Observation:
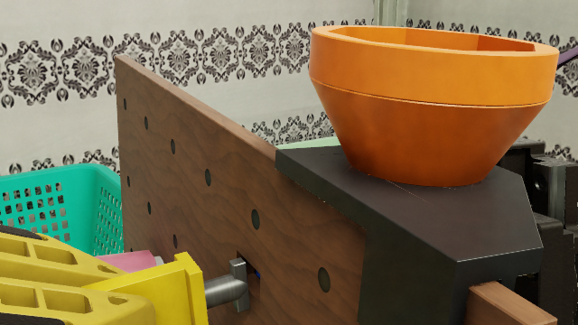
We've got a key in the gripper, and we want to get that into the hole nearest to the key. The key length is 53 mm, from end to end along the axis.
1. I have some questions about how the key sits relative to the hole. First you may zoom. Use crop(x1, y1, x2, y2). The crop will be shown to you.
crop(110, 145, 290, 325)
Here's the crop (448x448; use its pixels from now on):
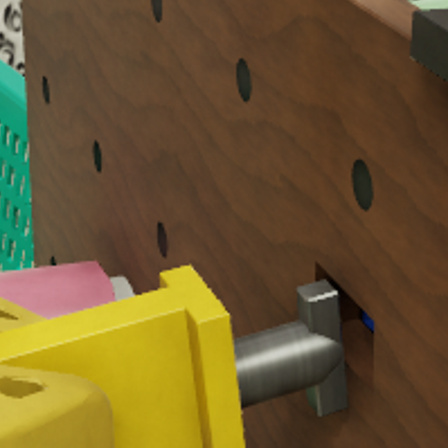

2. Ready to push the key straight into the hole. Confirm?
No. Tilt the key's back end 5° toward the top of the picture and 3° nearer to the camera, pivoting on its leading end. Move the key 2 mm toward the top of the picture and 1 mm nearer to the camera. Then guide it straight in.

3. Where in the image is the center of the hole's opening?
[343, 324]

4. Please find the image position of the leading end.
[338, 343]

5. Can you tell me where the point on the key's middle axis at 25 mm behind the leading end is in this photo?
[136, 404]

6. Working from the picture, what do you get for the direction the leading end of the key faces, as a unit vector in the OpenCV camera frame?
[0.89, -0.20, 0.40]

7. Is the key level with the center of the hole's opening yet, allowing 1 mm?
Yes

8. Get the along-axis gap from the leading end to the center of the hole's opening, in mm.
1 mm

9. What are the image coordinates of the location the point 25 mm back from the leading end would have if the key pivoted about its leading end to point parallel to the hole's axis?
[134, 384]

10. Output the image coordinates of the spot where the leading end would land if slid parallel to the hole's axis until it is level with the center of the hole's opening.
[345, 342]
